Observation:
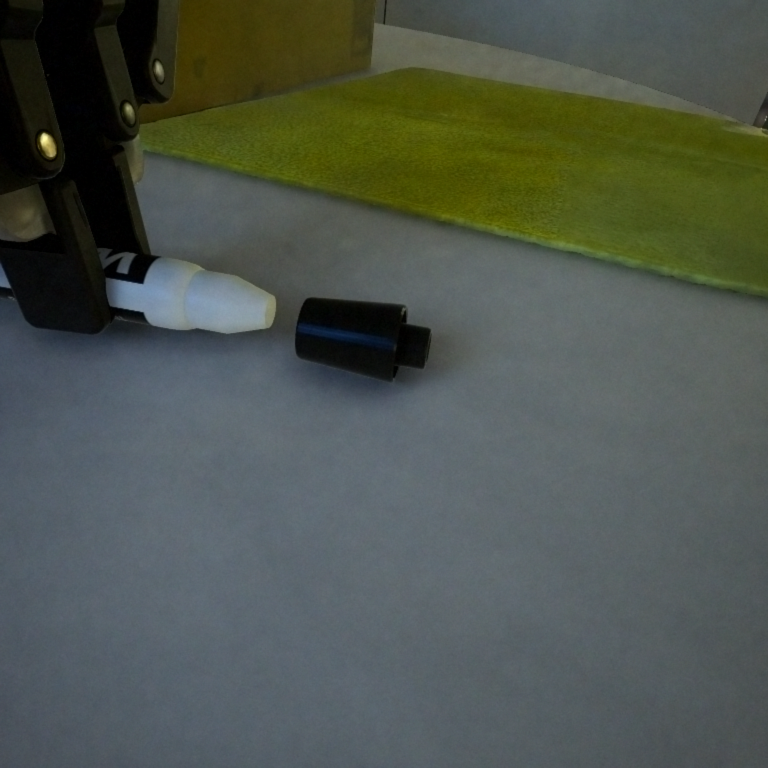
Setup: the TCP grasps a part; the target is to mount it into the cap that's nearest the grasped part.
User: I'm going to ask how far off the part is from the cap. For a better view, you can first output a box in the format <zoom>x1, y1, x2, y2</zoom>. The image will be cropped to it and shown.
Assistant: <zoom>80, 190, 360, 470</zoom>
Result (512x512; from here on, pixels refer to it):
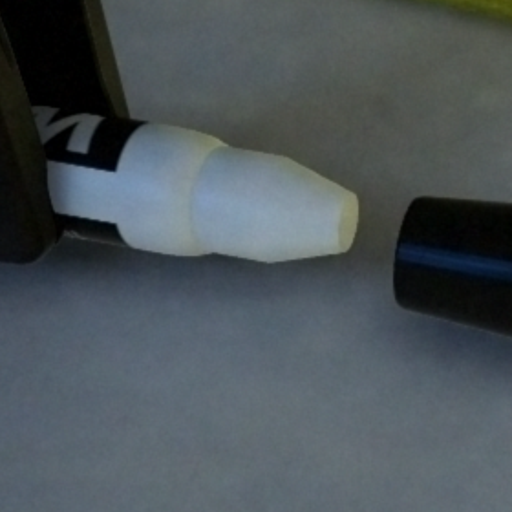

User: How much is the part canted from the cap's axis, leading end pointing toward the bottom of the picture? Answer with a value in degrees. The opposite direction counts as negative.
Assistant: 1

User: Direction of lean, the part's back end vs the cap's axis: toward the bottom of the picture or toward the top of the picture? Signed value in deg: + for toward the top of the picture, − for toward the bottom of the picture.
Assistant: 1

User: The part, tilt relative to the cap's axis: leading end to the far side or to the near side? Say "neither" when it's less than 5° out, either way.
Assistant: neither

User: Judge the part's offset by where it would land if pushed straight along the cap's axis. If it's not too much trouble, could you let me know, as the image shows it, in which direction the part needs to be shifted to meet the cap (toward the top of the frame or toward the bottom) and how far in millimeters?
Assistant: Toward the bottom of the frame, 3 mm

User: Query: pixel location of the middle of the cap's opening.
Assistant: [412, 253]

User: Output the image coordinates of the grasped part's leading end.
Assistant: [348, 222]

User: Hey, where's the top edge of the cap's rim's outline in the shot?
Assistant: [421, 198]

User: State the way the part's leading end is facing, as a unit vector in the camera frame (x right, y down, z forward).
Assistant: [0.98, 0.19, -0.09]

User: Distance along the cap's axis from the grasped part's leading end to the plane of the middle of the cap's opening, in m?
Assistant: 0.009 m

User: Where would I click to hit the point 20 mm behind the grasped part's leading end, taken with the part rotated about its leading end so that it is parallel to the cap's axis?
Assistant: [207, 199]

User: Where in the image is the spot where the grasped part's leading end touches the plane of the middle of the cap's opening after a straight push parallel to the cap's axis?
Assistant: [416, 234]

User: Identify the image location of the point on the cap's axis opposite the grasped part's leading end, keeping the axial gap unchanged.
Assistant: [345, 241]

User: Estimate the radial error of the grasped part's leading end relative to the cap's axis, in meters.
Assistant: 0.003 m
